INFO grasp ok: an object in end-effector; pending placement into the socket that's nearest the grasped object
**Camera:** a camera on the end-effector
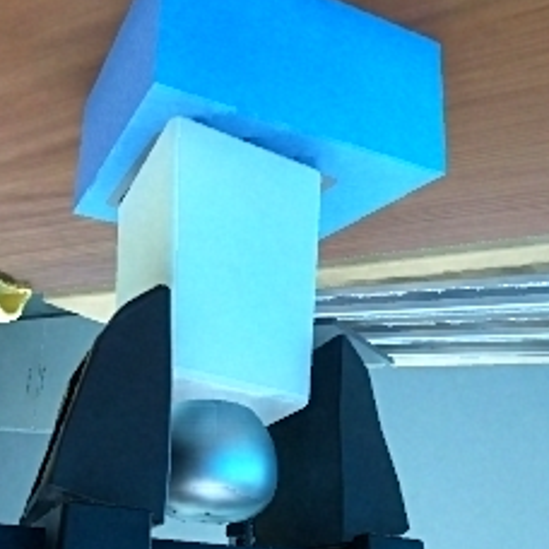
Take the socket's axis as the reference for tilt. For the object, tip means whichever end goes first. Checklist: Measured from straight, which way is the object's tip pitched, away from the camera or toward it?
The tip is pitched 15° away from the camera.

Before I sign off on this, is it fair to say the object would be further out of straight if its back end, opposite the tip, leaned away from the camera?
No

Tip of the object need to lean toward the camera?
Yes

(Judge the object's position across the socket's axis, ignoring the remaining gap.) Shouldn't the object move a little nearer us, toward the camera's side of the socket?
No

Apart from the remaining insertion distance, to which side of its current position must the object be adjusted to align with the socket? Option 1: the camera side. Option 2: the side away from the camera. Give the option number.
2

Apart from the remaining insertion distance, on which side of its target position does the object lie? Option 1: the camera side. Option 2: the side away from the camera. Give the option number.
1
